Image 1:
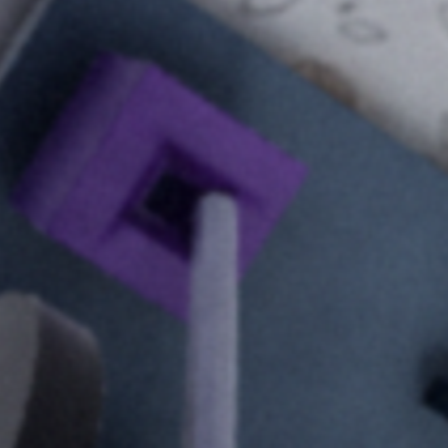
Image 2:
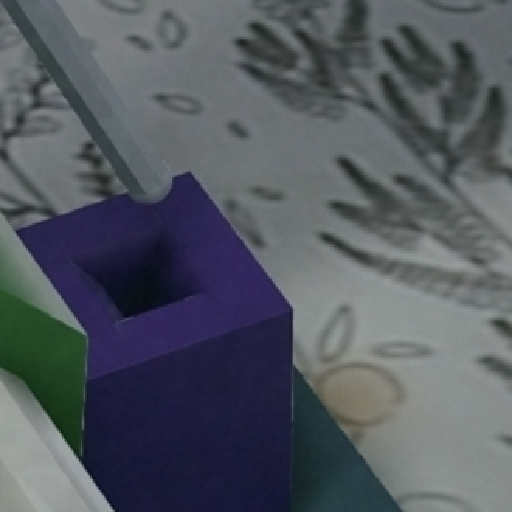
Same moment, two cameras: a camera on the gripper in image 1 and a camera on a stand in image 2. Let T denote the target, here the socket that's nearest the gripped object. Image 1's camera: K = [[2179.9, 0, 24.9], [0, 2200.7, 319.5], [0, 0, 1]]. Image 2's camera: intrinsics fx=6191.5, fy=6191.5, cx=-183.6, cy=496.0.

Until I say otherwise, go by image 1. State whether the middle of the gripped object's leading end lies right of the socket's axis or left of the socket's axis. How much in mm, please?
right, 2.0 mm
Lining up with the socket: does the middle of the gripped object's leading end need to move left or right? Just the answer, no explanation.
left
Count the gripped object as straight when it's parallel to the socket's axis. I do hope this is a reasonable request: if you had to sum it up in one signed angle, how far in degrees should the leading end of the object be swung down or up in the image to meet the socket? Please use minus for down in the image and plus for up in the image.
-20°
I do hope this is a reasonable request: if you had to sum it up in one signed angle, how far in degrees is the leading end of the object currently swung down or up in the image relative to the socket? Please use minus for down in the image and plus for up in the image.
+20°
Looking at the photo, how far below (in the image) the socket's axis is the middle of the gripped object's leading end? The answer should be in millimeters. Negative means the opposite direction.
-0.8
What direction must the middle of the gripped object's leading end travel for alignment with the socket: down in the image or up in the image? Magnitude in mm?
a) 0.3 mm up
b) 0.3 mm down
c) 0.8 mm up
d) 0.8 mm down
d
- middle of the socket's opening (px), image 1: (178, 200)
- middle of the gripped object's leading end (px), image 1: (215, 205)
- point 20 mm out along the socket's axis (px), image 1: (214, 219)
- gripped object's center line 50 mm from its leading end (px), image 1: (209, 416)
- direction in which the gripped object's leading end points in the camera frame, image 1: [0.09, -0.49, 0.87]
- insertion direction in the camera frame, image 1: [-0.15, -0.17, 0.97]
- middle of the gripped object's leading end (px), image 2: (156, 193)
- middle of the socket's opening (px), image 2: (138, 273)
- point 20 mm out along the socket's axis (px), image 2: (137, 139)
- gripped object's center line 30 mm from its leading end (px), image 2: (50, 35)
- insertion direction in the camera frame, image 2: [0.04, 0.71, 0.70]
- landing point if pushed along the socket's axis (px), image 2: (157, 275)
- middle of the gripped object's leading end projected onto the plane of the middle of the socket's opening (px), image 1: (193, 194)
